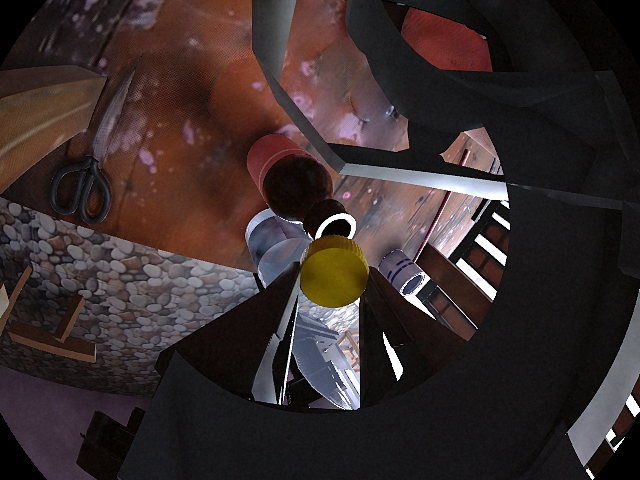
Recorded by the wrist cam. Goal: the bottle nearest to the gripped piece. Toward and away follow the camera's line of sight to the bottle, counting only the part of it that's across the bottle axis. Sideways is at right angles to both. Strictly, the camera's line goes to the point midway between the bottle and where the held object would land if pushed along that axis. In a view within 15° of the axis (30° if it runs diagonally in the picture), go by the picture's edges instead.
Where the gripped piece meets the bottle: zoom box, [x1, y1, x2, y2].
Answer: [250, 200, 420, 370]
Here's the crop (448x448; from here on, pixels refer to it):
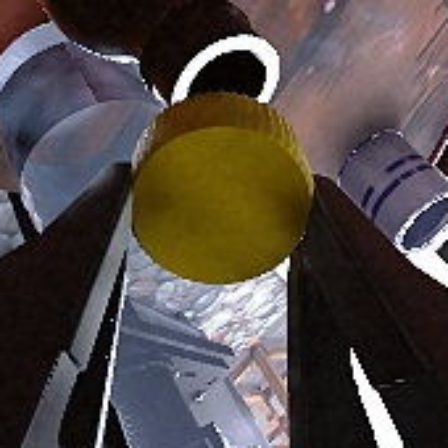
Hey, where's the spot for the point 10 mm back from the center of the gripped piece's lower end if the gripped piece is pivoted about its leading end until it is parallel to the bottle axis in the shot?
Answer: (245, 211)
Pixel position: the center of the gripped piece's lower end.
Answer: (218, 173)
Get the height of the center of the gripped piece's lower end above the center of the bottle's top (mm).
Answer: 21 mm
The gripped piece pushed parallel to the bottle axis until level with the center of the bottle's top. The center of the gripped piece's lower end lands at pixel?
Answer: (170, 105)
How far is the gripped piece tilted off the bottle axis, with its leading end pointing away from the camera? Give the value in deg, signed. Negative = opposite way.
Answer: +31
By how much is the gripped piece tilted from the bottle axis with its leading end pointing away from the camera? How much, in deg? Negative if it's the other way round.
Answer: +31
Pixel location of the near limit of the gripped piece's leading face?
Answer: (174, 101)
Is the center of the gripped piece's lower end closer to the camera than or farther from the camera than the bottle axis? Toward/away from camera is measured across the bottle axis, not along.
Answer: closer
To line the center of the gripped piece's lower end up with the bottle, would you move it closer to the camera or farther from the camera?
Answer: farther
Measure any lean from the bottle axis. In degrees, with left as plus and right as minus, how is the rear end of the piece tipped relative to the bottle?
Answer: +11°
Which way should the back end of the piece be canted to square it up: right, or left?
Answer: It should be canted right.
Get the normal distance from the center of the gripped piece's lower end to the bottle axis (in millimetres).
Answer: 13 mm
